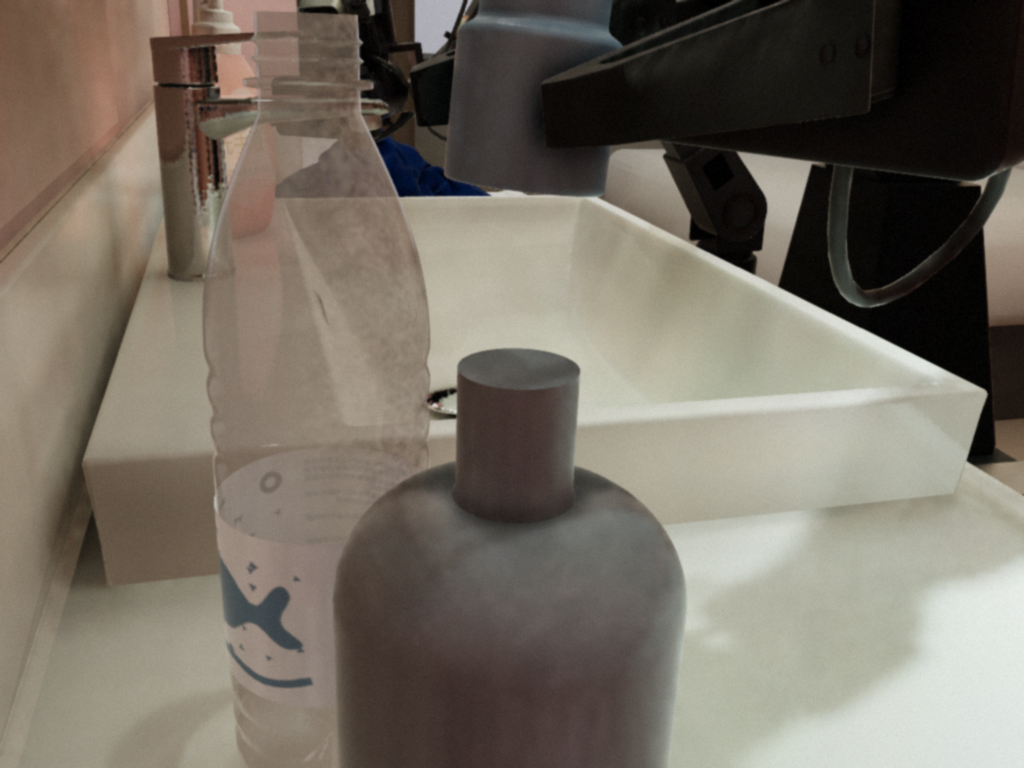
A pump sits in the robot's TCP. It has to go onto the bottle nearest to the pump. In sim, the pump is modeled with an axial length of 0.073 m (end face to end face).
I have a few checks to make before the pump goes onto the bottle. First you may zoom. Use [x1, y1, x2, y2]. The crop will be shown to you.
[210, 0, 780, 570]
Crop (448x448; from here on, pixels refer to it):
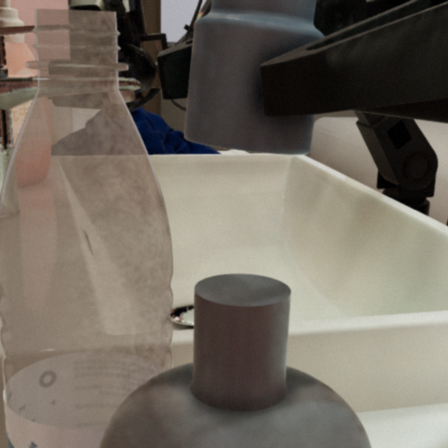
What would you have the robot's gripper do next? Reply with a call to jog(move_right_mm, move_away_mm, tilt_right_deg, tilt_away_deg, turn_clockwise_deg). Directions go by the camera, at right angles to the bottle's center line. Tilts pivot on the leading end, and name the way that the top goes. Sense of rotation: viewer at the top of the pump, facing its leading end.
jog(0.4, -3.9, -5, -5, 0)
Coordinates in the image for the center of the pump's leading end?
x=246, y=146
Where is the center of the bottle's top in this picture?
x=242, y=289
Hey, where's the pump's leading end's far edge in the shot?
x=246, y=142
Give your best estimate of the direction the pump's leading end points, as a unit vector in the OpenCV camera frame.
[-0.12, 0.96, 0.27]
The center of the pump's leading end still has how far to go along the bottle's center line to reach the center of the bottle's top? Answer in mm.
33.9 mm
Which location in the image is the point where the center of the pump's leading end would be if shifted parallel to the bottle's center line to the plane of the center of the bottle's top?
x=241, y=283
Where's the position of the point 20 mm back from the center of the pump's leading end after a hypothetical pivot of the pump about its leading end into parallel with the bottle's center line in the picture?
x=250, y=56
